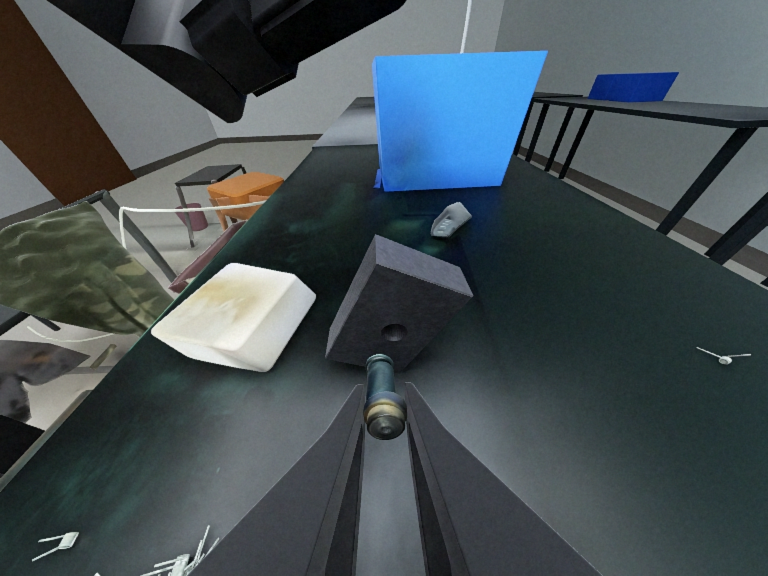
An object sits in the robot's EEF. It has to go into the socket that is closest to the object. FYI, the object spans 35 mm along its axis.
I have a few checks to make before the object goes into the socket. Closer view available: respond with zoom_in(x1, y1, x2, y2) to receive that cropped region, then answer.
zoom_in(270, 290, 490, 510)
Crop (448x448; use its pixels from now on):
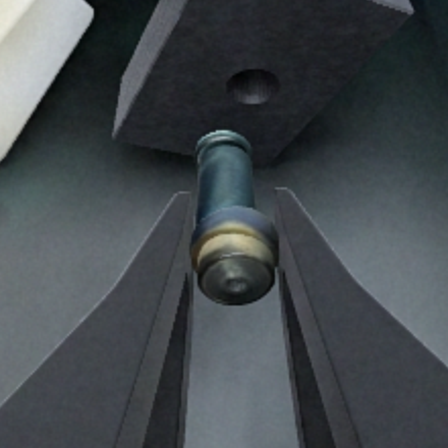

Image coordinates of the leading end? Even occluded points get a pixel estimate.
[223, 152]

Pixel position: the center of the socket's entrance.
[253, 87]

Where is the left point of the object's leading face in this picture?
[194, 154]

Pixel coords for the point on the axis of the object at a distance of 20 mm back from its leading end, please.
[224, 218]

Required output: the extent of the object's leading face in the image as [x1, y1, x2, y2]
[194, 129, 251, 173]

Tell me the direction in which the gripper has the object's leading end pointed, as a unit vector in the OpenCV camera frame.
[-0.04, -0.42, 0.91]

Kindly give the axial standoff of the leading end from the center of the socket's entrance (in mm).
22

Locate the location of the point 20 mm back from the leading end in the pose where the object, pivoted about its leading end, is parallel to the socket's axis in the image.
[225, 233]

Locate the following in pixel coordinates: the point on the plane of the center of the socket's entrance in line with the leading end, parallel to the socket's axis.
[220, 82]

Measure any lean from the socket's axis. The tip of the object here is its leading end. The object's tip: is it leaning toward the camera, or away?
away

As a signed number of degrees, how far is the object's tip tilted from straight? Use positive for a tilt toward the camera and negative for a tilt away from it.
-16°

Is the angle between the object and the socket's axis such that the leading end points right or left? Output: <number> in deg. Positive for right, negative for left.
0

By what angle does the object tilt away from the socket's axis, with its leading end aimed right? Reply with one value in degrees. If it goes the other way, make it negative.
0

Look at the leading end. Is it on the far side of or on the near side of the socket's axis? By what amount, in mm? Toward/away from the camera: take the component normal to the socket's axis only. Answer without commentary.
3 mm to the near side

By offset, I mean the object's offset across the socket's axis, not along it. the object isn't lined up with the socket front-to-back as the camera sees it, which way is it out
forward, toward the camera
